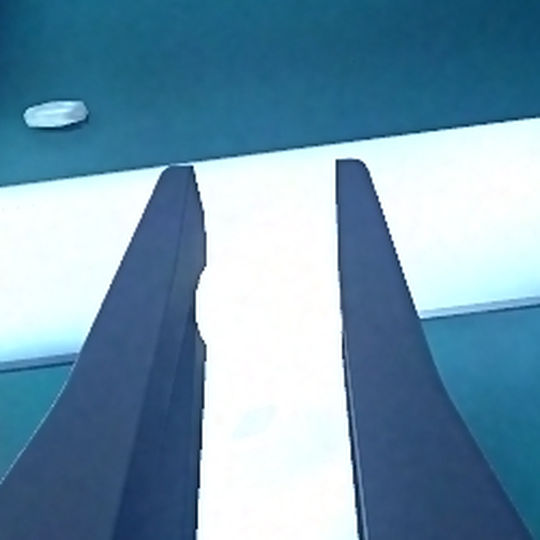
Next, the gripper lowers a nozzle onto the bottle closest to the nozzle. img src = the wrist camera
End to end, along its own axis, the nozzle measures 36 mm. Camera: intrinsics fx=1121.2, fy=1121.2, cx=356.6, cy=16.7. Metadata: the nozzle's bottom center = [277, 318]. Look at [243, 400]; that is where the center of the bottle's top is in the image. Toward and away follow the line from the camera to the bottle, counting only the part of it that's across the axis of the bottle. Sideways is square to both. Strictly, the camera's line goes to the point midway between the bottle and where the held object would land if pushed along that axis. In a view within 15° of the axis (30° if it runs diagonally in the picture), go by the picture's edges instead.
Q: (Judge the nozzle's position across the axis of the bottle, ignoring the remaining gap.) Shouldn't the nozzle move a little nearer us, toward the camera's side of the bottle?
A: Yes
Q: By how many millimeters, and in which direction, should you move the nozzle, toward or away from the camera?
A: 2.5 mm toward the camera
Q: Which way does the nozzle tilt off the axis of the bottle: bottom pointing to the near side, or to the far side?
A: Far side
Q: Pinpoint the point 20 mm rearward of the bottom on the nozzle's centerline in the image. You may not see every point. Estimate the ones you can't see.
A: [264, 297]
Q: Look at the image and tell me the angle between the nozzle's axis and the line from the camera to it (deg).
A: 8 deg
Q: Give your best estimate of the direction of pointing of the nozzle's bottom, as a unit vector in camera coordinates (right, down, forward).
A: [0.01, 0.37, 0.93]
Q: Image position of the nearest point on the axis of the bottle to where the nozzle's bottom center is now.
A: [225, 368]
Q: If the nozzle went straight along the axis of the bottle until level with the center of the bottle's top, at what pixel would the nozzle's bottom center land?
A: [291, 353]
